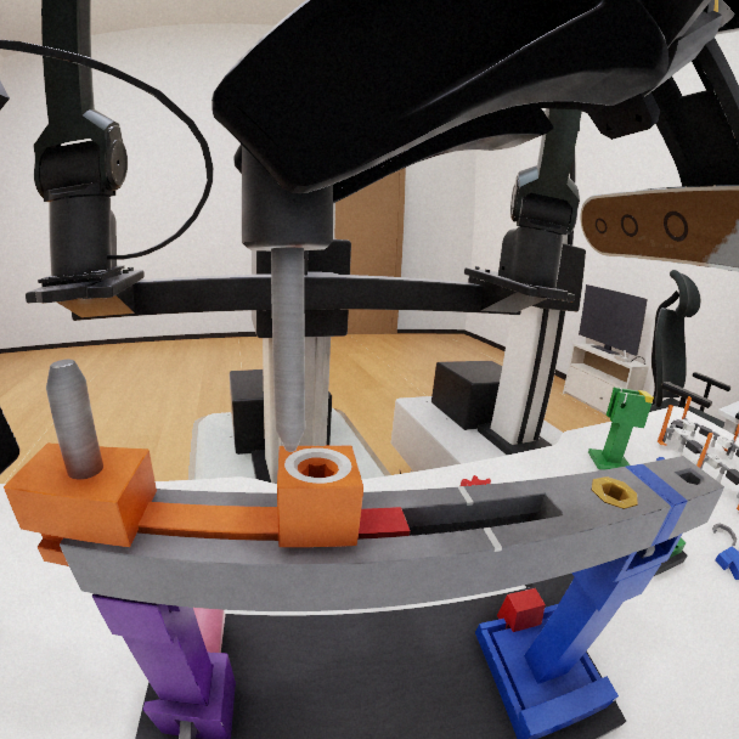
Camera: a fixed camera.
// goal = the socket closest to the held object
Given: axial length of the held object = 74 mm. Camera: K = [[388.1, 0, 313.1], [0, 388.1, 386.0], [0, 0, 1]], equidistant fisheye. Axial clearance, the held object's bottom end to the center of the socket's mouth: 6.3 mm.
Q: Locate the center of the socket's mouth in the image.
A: [318, 464]

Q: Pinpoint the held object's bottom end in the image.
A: [290, 450]

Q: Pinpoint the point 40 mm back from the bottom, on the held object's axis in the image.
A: [287, 248]

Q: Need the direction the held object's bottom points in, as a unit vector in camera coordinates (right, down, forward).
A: [0.00, 0.96, 0.28]

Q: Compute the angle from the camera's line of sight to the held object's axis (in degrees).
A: 64°

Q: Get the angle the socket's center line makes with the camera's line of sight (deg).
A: 58°

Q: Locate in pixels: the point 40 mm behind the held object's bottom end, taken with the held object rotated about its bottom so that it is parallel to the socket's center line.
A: [293, 247]

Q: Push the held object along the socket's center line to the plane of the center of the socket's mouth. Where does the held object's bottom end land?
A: [291, 476]

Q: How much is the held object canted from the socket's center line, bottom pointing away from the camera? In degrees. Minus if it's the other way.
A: -4

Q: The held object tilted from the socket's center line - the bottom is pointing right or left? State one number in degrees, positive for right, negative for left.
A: 2

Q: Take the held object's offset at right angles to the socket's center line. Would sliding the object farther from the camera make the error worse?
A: No

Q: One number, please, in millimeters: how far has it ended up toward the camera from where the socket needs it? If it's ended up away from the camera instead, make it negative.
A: +5 mm

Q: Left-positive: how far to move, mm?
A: -6 mm

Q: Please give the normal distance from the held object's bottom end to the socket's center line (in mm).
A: 8 mm
